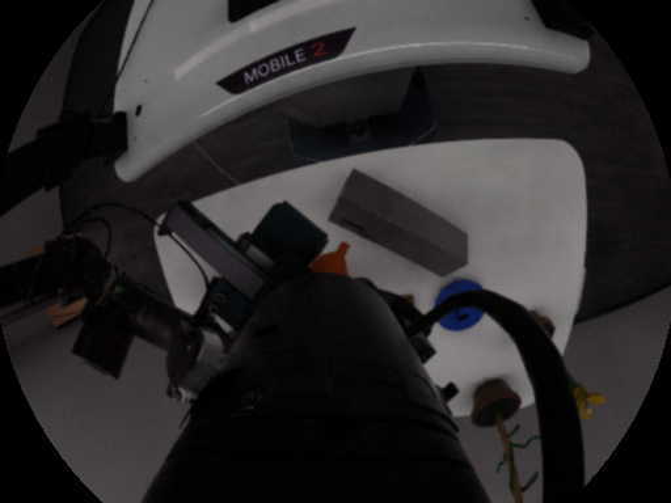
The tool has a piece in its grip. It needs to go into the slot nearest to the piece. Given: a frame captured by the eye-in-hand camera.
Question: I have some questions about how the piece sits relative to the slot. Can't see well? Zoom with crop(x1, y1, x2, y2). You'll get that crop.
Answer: crop(280, 190, 420, 330)
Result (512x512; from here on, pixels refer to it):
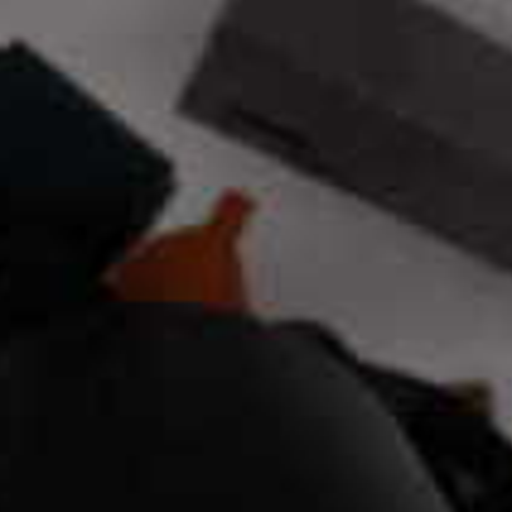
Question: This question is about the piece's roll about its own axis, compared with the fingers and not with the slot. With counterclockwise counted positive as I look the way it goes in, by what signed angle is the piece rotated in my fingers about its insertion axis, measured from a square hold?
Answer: 12°
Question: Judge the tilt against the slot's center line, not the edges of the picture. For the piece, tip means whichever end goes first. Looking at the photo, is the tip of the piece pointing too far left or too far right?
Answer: It's pointing too far right.
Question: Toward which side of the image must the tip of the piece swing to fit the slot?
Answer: Left
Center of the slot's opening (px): (265, 126)
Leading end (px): (242, 197)
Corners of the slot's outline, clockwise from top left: (225, 101), (311, 143), (305, 150), (219, 109)
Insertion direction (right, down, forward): [0.30, -0.81, 0.51]
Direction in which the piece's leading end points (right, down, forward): [0.45, -0.71, 0.54]
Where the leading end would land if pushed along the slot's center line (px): (268, 122)
